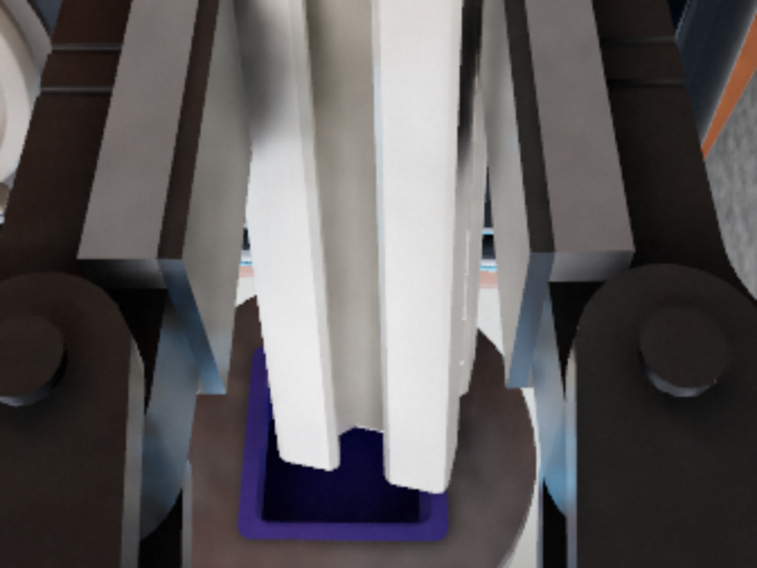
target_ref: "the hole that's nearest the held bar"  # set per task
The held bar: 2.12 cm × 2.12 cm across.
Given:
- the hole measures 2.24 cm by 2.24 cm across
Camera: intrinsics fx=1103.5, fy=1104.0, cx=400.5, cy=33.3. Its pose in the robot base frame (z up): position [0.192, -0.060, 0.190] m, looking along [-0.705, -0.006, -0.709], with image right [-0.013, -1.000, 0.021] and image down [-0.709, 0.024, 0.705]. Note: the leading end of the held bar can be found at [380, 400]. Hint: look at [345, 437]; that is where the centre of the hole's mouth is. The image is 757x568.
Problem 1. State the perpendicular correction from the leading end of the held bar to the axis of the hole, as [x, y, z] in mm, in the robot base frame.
[0.3, 4.2, 0.2]
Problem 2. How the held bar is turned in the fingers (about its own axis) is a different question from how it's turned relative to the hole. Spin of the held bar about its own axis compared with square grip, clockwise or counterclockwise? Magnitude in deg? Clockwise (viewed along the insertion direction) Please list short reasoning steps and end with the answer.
Across its leading end, its midline runs from [301, 384] to [462, 416]
Square in the fingers, that would run from [297, 401] to [463, 399]
So it's rolled about 13° clockwise
Final answer: Clockwise, 13°
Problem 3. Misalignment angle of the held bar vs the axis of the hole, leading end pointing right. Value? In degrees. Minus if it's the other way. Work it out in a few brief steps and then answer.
Leading end at [380, 400]
50 mm back along its center line: [372, 115]
If it were straight, that would be at [408, 152]
The difference has a component of 39.8 px left
At about 10.26 px/mm, that's 39.8 / 10.26 = 3.9 mm
Its back end leans asin(3.9 / 50) = 4° that way, so its leading end points right
Final answer: +4
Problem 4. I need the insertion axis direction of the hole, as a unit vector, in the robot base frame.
[-1.00, 0.08, 0.00]
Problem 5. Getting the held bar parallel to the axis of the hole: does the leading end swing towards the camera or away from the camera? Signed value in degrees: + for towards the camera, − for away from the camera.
-5
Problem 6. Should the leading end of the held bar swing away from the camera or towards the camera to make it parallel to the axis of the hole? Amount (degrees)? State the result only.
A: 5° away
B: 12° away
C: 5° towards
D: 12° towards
A
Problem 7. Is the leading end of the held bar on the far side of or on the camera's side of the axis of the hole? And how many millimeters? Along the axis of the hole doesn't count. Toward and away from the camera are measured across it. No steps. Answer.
Far side, 0.5 mm
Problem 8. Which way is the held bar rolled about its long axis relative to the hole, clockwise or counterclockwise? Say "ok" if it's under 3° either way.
Clockwise
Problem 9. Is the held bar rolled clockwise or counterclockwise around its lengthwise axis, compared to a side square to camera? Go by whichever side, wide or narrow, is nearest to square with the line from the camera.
Clockwise
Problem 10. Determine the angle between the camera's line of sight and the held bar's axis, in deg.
32°
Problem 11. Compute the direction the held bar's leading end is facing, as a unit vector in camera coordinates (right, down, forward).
[0.01, 0.77, 0.63]
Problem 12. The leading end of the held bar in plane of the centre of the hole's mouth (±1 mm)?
No
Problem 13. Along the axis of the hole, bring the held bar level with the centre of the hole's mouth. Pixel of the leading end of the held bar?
[376, 436]
